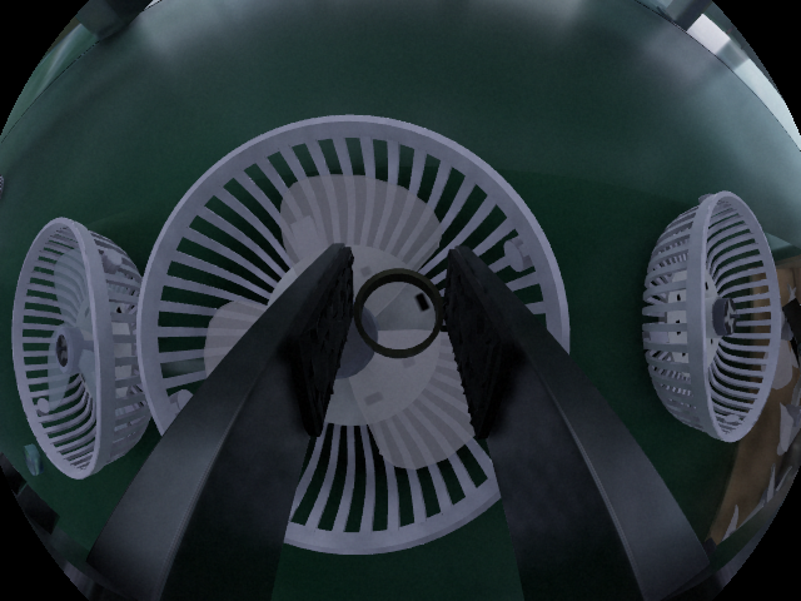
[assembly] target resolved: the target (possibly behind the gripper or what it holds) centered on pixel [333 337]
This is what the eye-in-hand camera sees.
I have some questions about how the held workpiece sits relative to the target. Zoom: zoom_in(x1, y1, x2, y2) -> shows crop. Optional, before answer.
zoom_in(220, 120, 550, 450)
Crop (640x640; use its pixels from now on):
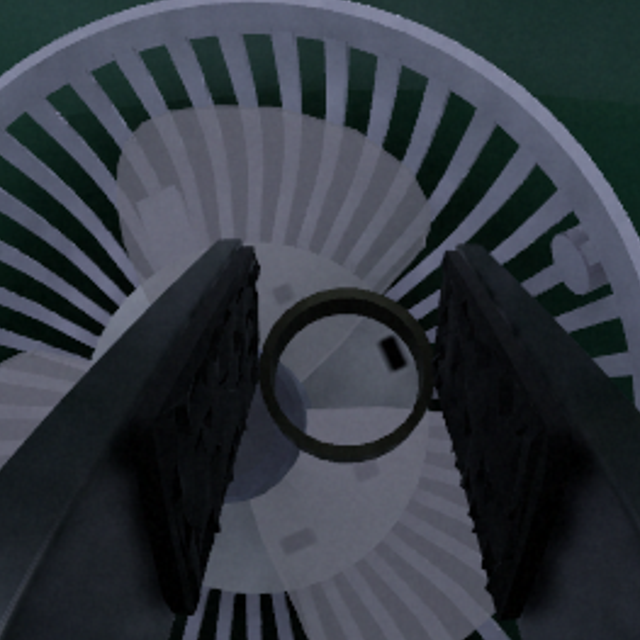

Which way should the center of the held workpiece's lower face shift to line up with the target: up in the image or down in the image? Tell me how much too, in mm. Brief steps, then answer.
Leading end at [346, 381], target at [220, 422]
Gap along the axis ≈ 3.9 mm
Pushed straight on, it lands at [346, 381]
Its miss has a component of 41.4 px up in the image
Scale that way ≈ 5.58 px/mm
Offset = 41.4 / 5.58 = 7.4 mm
=> 7.4 mm down

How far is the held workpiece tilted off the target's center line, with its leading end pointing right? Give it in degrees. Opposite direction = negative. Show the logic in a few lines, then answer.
Leading end at [346, 381]
10 mm back along its center line: [347, 364]
If it were straight, that would be at [347, 379]
The difference has a component of 0.1 px right
At about 6.44 px/mm, that's 0.1 / 6.44 = 0.0 mm
Its tail end leans asin(0.0 / 10) = 0° that way
=> 0

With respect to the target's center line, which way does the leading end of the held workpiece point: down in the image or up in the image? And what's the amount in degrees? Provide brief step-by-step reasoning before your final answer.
Leading end at [346, 381]
10 mm back along its center line: [347, 364]
If it were straight, that would be at [347, 379]
The difference has a component of 14.8 px up in the image
At about 6.43 px/mm, that's 14.8 / 6.43 = 2.3 mm
Its tail end leans asin(2.3 / 10) = 13° that way, so its leading end points down in the image
=> 13° down

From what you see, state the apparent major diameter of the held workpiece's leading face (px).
165

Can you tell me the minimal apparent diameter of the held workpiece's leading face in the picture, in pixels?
158

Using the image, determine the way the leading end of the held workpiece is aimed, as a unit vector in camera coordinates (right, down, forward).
[-0.02, 0.31, 0.95]

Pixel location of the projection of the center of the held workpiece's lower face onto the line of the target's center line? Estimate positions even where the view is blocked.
[216, 423]
